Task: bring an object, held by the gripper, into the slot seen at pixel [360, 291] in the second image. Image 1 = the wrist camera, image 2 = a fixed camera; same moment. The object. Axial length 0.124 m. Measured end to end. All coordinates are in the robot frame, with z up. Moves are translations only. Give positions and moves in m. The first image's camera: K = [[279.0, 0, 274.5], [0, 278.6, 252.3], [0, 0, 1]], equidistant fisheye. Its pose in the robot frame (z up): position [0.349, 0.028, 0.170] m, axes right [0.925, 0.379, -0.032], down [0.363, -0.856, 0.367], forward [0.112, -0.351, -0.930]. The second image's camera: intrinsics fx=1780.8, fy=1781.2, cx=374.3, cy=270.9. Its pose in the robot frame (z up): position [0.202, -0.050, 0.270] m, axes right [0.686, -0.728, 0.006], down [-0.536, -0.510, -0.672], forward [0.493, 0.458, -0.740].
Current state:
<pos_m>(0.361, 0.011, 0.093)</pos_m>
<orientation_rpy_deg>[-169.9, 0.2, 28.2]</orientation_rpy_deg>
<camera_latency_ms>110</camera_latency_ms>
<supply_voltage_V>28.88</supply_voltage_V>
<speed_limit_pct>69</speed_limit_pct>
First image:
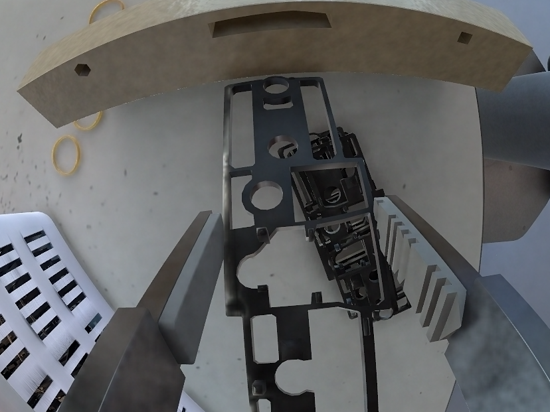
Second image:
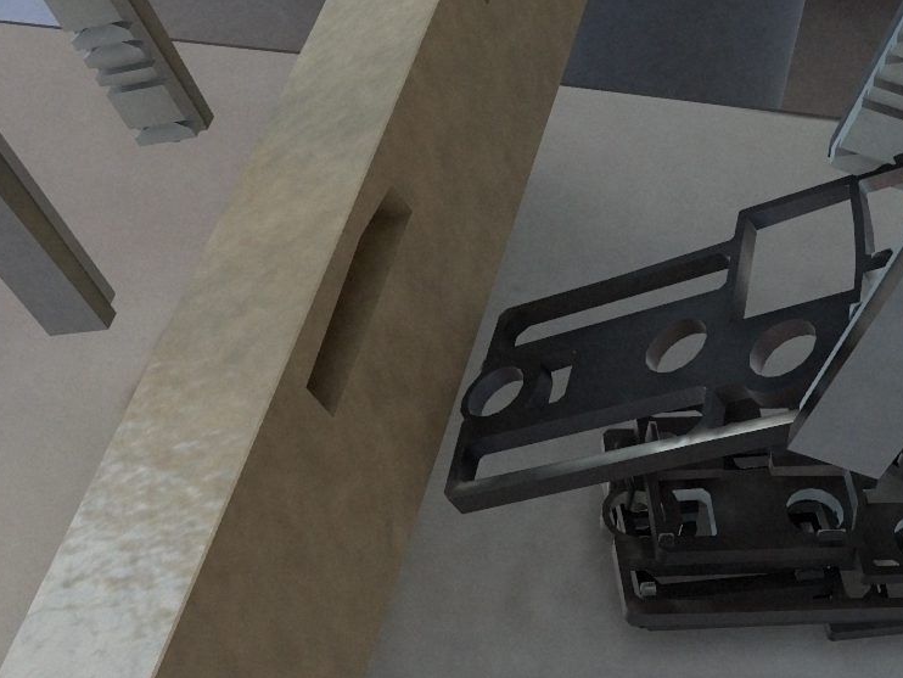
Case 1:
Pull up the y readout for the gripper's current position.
0.011 m
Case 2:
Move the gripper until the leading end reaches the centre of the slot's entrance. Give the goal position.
(0.354, 0.027, 0.113)
